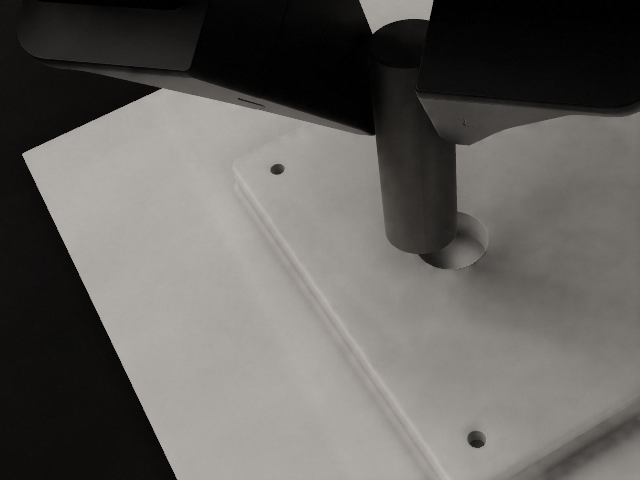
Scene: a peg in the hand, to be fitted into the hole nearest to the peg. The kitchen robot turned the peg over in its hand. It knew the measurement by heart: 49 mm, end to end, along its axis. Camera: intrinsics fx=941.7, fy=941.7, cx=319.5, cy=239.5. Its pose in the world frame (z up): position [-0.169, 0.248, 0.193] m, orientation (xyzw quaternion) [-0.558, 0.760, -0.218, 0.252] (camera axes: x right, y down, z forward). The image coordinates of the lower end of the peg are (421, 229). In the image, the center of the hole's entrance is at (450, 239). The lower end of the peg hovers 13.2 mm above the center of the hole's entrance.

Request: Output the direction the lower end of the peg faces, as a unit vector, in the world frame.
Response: [-0.11, 0.05, -0.99]
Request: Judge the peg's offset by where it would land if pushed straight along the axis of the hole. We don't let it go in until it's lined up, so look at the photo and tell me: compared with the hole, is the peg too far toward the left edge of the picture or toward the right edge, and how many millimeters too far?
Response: Toward the left edge, 6.5 mm
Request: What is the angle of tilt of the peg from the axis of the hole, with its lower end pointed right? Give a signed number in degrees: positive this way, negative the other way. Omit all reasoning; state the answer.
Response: -1
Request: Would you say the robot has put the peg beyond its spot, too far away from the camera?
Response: No
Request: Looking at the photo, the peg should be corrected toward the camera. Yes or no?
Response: No
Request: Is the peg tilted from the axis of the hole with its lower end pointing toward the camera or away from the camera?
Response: toward
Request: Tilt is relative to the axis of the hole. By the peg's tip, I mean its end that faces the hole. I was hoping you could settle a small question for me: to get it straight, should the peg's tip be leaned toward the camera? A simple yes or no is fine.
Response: No
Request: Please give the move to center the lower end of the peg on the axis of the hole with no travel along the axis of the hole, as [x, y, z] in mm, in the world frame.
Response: [4.9, -8.2, 0.0]
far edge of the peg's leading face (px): (419, 205)
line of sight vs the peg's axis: 45°
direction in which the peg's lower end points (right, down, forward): [0.12, 0.70, 0.70]
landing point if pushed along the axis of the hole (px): (424, 264)
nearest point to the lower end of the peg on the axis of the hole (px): (448, 203)
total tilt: 7°
